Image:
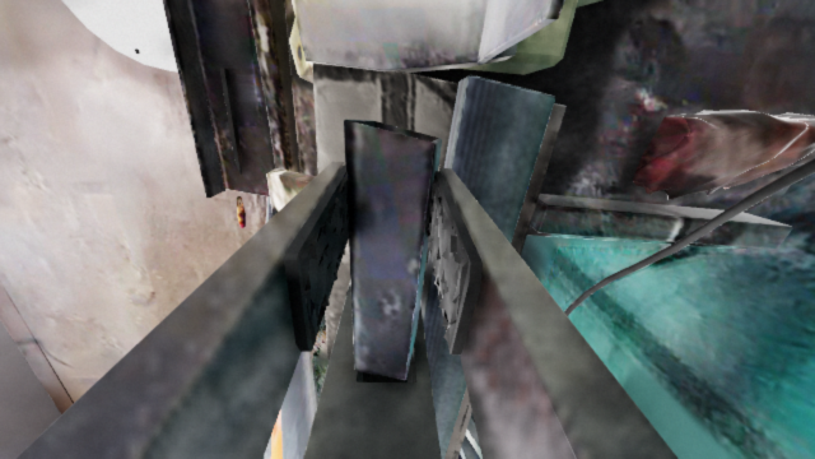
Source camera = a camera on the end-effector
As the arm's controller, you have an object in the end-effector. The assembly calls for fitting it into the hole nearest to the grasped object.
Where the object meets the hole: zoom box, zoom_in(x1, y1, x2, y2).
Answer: zoom_in(240, 110, 530, 400)
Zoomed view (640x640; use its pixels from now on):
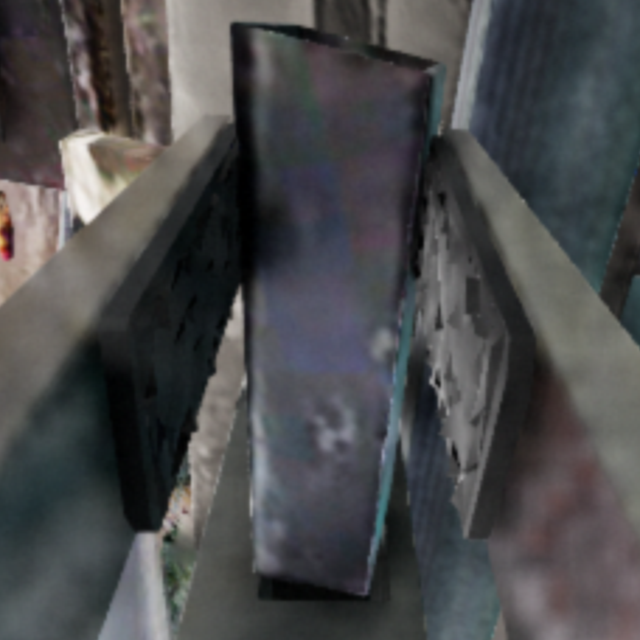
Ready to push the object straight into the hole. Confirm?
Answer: Not yet. Roll the object 13 degrees counterclockwise, as seen from its tail end. Then guide it straight in.
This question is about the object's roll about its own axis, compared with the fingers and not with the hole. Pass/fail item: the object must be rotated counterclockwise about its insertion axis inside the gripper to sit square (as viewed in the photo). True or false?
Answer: True
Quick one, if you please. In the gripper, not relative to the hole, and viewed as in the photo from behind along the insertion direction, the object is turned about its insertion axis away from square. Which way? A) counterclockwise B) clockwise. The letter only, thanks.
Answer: B
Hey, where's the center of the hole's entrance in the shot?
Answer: [326, 538]
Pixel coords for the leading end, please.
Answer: [327, 531]
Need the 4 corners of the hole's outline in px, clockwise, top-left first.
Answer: [273, 486], [382, 489], [391, 601], [256, 600]
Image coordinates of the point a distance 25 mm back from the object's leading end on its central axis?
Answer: [333, 428]
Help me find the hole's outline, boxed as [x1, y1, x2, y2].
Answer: [256, 486, 391, 601]
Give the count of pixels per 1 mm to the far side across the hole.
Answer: 4.1
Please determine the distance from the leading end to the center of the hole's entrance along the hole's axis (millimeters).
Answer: 1.9
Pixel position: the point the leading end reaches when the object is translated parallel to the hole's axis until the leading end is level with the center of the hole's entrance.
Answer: [327, 538]
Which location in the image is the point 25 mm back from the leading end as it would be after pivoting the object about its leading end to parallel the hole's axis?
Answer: [333, 430]
